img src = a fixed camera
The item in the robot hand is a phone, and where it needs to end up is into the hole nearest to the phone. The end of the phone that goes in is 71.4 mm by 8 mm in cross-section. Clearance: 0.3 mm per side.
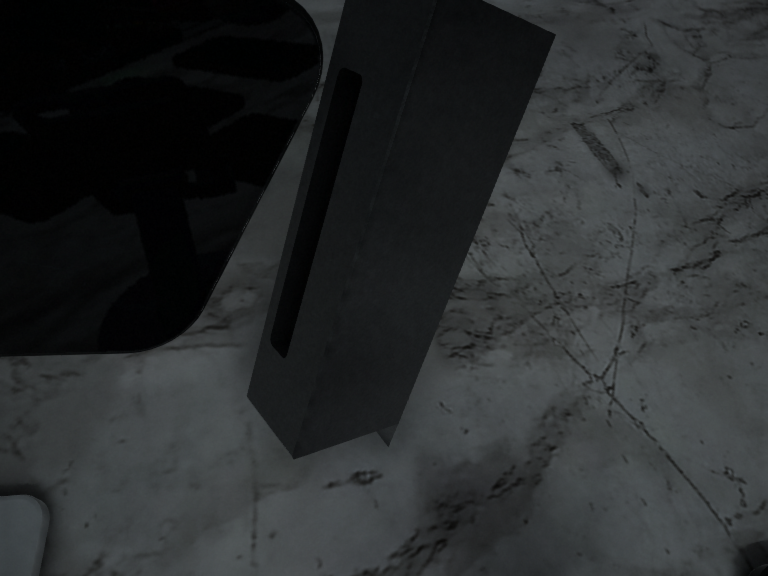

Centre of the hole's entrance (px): [310, 226]
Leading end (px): [248, 202]
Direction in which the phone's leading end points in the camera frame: [0.63, 0.07, 0.77]
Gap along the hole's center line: 22.8 mm
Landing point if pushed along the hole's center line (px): [341, 206]
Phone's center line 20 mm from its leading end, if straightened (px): [140, 199]
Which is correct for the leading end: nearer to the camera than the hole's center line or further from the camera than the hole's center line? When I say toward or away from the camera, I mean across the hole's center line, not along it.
Nearer
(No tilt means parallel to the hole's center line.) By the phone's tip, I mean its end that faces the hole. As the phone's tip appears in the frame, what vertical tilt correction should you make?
Tip tilted up
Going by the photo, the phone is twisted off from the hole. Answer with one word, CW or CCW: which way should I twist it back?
CCW
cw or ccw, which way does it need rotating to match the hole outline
ccw
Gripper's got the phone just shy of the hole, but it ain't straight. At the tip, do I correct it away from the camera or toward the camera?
Toward
